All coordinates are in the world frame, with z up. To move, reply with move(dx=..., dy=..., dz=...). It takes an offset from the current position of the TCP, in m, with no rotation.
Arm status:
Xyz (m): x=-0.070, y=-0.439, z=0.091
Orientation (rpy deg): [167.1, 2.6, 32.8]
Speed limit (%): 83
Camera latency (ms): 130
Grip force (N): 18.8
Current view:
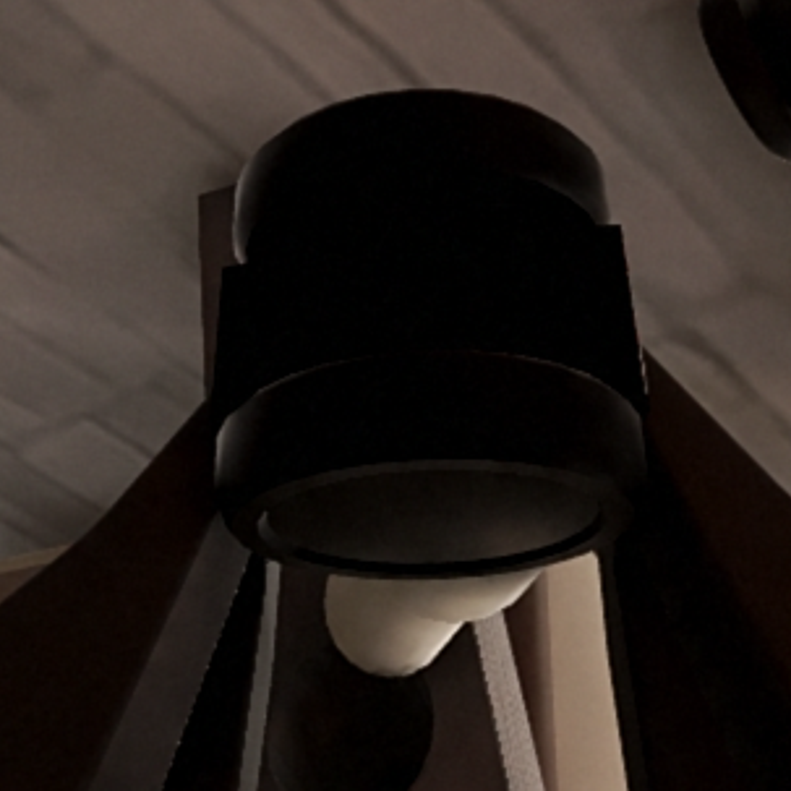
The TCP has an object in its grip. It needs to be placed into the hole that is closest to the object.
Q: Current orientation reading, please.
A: [167.1, 2.6, 32.8]
